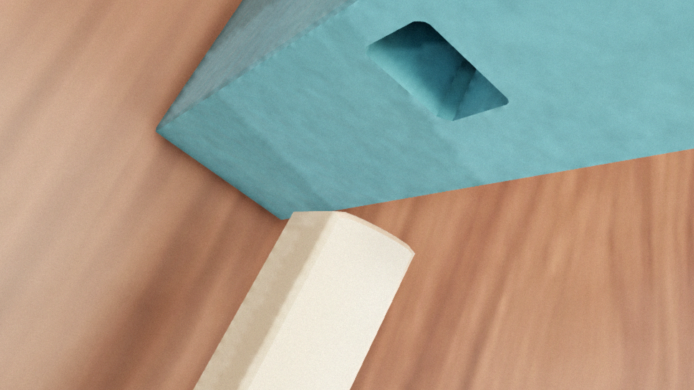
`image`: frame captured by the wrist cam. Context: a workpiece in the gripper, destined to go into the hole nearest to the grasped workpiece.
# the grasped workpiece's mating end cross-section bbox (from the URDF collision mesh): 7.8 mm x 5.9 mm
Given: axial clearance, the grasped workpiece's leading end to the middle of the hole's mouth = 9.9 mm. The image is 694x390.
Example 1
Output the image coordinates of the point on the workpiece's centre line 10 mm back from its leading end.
(297, 349)

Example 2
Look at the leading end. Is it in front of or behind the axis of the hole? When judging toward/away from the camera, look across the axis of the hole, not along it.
Behind

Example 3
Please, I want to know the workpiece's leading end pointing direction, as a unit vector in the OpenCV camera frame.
[0.43, -0.82, 0.37]

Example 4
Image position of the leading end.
(360, 222)

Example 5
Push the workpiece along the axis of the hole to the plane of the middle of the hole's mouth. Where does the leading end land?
(412, 115)

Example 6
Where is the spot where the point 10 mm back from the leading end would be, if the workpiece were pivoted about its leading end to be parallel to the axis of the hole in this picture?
(297, 349)

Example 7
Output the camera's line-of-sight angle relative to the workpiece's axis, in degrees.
70 degrees

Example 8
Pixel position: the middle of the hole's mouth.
(434, 75)

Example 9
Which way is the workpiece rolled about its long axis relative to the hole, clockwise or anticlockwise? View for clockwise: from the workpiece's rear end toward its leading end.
Clockwise

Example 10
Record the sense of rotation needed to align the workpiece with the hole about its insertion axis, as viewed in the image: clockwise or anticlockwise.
anticlockwise

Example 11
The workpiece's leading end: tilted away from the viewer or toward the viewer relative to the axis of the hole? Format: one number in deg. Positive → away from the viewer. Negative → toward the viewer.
-1
